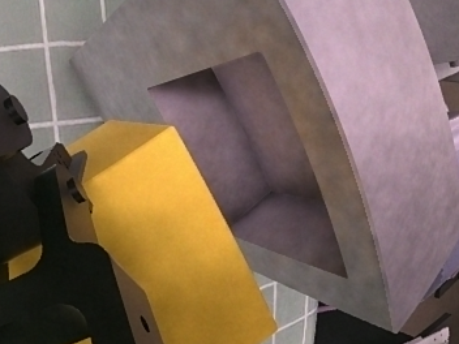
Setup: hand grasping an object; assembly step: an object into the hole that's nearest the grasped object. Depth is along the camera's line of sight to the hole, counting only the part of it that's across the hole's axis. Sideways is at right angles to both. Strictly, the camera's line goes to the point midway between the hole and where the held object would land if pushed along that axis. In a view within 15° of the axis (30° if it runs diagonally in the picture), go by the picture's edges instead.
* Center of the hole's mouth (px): (238, 170)
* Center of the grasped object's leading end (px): (186, 211)
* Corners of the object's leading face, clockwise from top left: (110, 118), (174, 124), (282, 331), (191, 254)
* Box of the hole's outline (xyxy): [146, 50, 351, 279]
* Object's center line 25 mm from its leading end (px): (123, 254)
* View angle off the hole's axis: 63 degrees
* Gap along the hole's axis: 21 mm
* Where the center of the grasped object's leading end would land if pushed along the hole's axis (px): (232, 176)
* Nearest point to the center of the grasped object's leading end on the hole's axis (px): (190, 206)

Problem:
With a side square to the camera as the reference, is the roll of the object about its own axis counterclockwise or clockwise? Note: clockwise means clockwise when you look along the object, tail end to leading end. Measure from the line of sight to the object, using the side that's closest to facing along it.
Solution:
Clockwise

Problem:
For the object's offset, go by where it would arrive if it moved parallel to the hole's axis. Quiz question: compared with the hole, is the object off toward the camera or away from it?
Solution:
Away from it

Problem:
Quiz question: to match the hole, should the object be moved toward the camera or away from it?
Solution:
Toward it

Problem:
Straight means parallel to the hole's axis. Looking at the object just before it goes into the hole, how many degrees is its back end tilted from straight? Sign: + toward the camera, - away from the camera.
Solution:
-6°
